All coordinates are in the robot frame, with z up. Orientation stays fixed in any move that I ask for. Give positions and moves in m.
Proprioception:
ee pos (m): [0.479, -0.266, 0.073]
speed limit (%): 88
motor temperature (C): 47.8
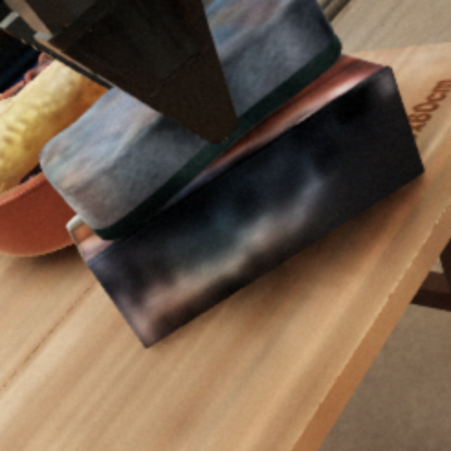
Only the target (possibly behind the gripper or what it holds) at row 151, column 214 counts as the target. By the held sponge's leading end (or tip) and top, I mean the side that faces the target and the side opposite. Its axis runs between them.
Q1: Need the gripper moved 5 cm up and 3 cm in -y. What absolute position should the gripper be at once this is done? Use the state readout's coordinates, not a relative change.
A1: [0.479, -0.296, 0.123]
